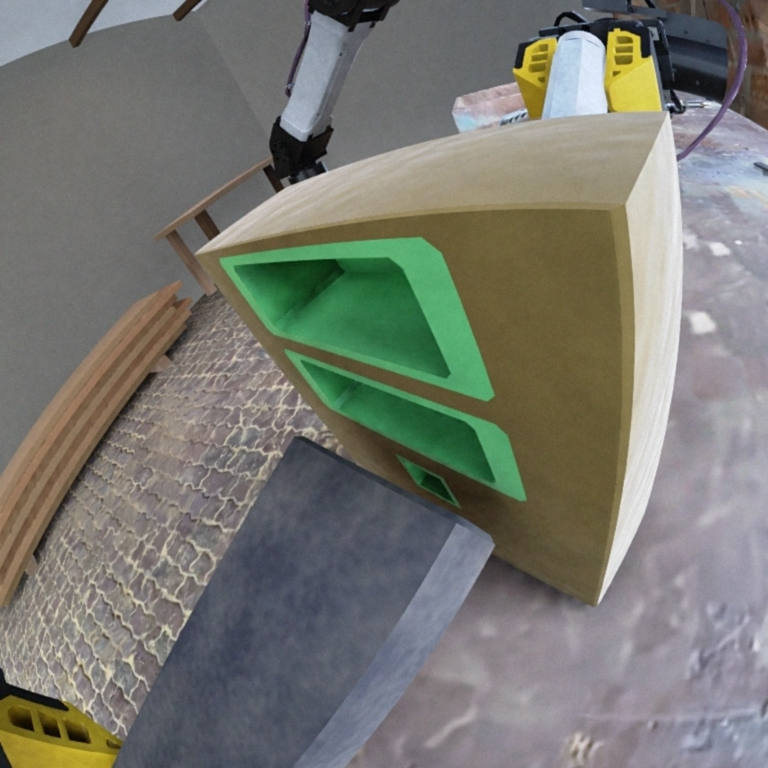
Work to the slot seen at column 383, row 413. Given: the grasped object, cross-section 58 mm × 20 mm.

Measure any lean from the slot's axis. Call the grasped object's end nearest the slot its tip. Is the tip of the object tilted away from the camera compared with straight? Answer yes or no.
no
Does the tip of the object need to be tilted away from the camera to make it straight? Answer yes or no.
yes
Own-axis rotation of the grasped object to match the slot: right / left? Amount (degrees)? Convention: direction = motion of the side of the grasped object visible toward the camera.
right, 1 degree
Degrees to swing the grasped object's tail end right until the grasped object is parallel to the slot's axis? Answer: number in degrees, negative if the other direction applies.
-10
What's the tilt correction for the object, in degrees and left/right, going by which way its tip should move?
10° right
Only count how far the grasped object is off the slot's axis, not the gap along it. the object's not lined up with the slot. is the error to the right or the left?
to the right
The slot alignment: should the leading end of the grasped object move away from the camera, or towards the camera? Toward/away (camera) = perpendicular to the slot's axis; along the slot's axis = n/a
towards
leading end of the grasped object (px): [384, 481]
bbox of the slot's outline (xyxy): [297, 358, 497, 486]
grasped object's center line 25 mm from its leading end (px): [333, 569]
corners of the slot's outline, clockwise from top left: [297, 358], [472, 424], [497, 486], [334, 407]
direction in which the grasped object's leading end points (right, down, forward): [0.50, -0.83, 0.26]
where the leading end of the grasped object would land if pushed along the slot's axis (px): [413, 446]
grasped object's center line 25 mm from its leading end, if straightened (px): [317, 560]
